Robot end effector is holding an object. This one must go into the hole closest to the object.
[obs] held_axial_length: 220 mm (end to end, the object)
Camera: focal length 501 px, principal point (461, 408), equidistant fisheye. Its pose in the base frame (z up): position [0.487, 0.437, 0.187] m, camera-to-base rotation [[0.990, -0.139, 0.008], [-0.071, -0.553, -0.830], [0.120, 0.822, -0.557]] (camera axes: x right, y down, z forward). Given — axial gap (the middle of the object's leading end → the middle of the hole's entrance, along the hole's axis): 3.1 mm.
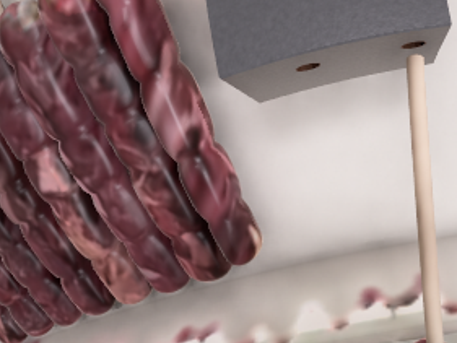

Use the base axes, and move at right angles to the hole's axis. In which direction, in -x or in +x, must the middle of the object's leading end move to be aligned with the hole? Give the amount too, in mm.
0 mm
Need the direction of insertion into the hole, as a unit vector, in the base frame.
[-0.06, 0.87, -0.49]
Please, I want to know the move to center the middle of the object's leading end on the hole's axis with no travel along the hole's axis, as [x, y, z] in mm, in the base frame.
[0.3, 0.0, -0.1]
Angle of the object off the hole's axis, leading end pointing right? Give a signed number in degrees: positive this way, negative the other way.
6.7
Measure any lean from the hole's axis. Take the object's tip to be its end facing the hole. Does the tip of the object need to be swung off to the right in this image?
No.
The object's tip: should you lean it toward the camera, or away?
toward
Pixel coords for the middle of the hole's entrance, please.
(413, 45)
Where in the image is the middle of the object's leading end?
(414, 56)
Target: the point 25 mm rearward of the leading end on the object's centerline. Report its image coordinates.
(420, 154)
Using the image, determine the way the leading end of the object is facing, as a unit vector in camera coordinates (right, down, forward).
[-0.06, -0.94, -0.33]
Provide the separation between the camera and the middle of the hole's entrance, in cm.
12.8 cm
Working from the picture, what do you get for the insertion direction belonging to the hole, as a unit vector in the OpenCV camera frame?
[-0.18, -0.87, -0.45]
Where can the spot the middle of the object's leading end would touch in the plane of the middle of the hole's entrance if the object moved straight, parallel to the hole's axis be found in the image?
(412, 45)
